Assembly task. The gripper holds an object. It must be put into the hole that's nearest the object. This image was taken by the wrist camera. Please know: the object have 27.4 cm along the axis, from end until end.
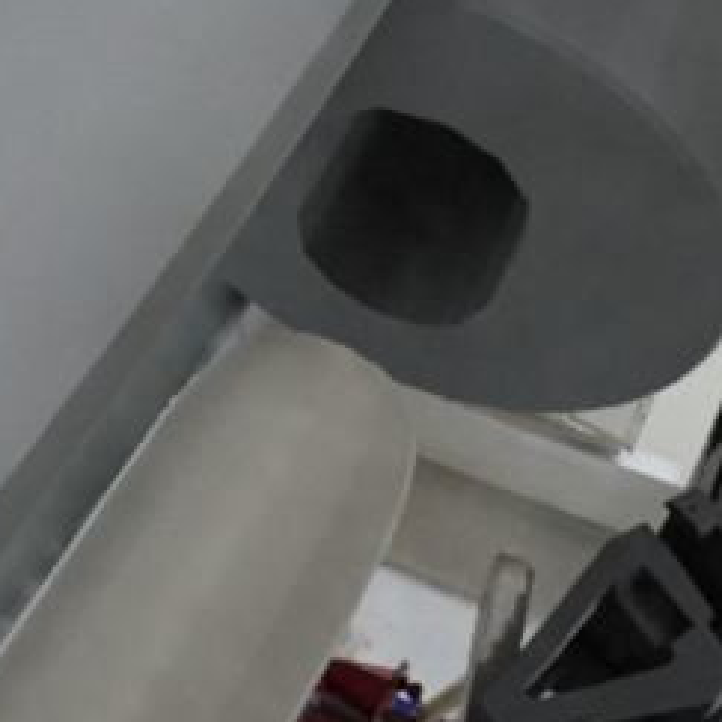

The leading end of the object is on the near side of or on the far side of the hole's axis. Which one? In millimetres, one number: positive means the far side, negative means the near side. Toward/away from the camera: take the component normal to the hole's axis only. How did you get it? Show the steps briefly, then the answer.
Leading end at [334, 382], hole at [404, 229]
Gap along the axis ≈ 14.7 mm
Pushed straight in, it lands at [421, 215]
Its miss has a component of 20.1 px to the near side
Scale that way ≈ 7.43 px/mm
Offset = 20.1 / 7.43 = 2.7 mm
So: -2.7

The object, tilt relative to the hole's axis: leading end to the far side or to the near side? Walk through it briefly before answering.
If it were straight, the object would be seen about 66° from end-on
It's seen about 68° from end-on
Its rear end leans 68 - 66 = 2° to the far side, so its leading end points to the near side
So: near side
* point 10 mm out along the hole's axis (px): [347, 337]
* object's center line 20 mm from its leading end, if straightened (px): [182, 645]
